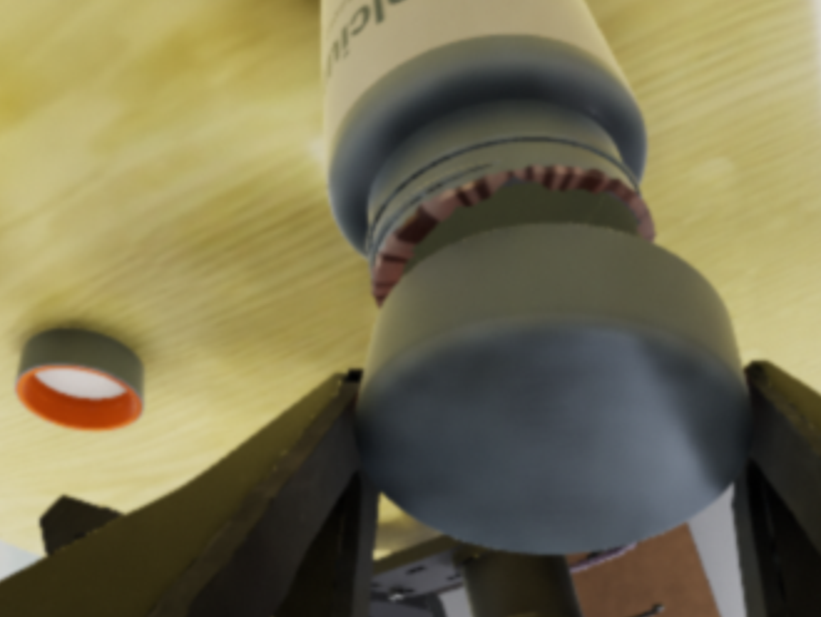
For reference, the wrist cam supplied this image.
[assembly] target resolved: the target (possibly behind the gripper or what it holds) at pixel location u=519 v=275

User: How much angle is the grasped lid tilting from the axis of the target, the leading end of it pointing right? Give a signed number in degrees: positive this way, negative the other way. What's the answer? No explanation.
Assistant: 12
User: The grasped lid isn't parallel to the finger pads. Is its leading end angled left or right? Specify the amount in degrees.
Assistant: 1° right
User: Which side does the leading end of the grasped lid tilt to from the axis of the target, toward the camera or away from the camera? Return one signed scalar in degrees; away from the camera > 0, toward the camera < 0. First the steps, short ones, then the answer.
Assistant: If it were straight, the grasped lid would be seen about 62° from end-on
It's seen about 47° from end-on
Its rear end leans 62 - 47 = 15° toward the camera, so its leading end points away from the camera
Answer: 15
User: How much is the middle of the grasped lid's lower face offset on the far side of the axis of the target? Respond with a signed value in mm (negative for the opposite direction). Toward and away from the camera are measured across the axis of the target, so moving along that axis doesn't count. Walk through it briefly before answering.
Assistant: Leading end at (553, 369), target at (519, 275)
Gap along the axis ≈ 11.3 mm
Pushed straight on, it lands at (534, 304)
Its miss has a component of 31.3 px away from the camera
Scale that way ≈ 3.98 px/mm
Offset = 31.3 / 3.98 = 7.9 mm
Answer: 7.9
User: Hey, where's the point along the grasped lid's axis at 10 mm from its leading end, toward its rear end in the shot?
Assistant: (553, 425)
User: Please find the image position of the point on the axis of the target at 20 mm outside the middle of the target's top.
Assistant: (555, 401)
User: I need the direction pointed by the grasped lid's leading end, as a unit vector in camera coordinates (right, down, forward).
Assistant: [0.00, -0.58, 0.82]
